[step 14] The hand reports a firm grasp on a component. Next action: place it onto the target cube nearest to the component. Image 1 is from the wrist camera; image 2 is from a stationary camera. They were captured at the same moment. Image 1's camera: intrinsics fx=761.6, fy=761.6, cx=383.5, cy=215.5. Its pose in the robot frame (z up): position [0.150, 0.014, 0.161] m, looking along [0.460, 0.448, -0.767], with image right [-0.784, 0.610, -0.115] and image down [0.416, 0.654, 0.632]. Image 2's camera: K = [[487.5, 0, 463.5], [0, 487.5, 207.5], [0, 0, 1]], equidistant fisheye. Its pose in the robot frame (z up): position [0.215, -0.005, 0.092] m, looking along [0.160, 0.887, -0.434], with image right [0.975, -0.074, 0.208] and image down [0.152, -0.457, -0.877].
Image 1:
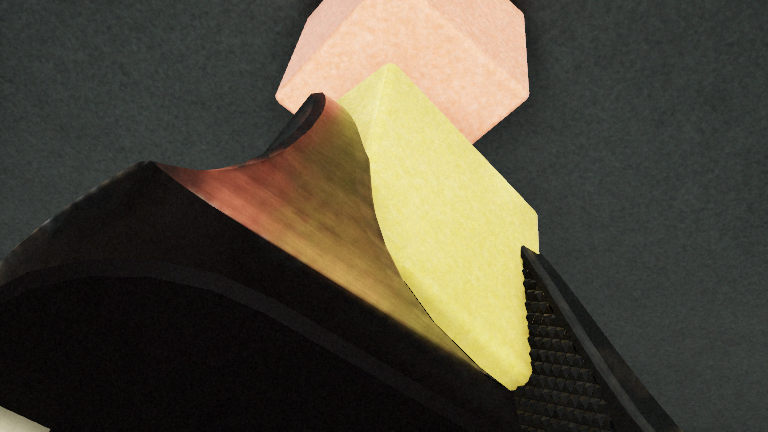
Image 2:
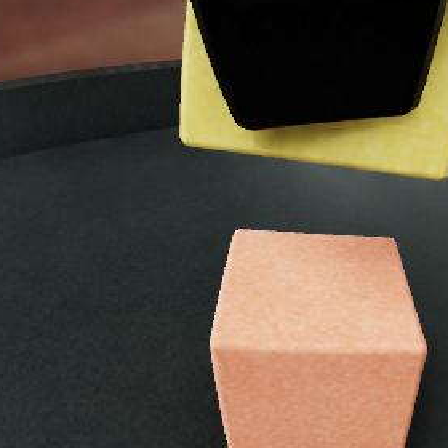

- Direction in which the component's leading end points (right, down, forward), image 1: [0.12, -0.64, 0.76]
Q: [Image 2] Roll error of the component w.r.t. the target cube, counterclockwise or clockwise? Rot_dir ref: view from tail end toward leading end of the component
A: Clockwise
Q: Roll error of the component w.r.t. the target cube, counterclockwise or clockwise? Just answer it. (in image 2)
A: Clockwise
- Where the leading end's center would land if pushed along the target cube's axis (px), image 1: [402, 98]
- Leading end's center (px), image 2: [326, 123]
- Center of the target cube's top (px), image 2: [316, 280]
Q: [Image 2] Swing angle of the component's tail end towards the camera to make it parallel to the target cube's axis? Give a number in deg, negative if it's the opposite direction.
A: 0
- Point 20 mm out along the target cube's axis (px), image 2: [324, 178]
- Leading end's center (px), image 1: [384, 194]
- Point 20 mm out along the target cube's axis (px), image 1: [386, 161]
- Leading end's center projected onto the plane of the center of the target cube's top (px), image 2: [313, 279]
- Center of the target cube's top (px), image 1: [398, 99]
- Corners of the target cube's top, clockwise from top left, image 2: [234, 225], [396, 234], [430, 348], [207, 343]
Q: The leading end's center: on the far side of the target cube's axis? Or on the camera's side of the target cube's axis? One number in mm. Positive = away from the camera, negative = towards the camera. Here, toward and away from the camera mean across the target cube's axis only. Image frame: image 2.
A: +0.3
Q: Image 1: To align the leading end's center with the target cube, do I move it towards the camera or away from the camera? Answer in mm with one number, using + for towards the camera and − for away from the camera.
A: -0.3
